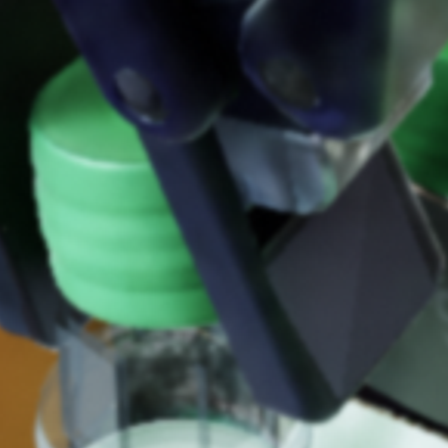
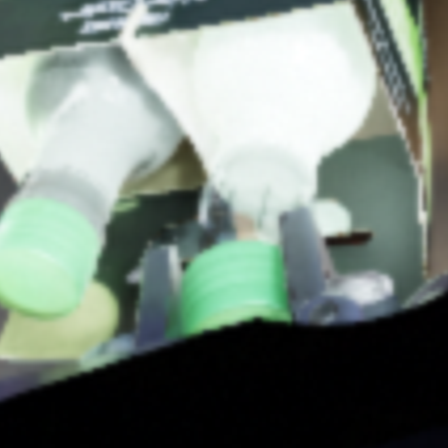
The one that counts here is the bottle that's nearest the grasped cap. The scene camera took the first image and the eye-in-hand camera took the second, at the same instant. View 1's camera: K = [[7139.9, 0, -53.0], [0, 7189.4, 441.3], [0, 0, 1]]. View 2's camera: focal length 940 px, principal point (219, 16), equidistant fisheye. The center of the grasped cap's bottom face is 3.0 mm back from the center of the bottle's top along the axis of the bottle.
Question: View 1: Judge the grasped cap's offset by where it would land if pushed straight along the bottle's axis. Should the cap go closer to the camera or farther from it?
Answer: Closer
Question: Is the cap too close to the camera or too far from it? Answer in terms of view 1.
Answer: Too far
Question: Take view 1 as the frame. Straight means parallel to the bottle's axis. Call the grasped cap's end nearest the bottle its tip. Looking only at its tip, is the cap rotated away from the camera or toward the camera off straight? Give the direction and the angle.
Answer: Toward the camera, 11°
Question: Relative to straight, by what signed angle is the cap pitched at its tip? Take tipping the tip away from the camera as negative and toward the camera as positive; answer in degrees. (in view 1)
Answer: +11°
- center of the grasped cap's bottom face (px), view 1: (192, 259)
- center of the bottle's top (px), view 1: (166, 293)
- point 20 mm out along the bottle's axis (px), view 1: (158, 126)
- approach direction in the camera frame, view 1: [0.06, 0.73, 0.68]
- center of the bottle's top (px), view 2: (246, 261)
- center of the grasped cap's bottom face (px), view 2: (242, 280)
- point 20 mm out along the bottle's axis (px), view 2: (231, 333)
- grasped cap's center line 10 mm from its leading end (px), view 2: (246, 315)
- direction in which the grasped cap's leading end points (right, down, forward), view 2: [-0.05, -0.52, 0.86]
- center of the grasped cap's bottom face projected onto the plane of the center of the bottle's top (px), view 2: (245, 269)
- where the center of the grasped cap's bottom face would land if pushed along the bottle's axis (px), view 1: (193, 284)
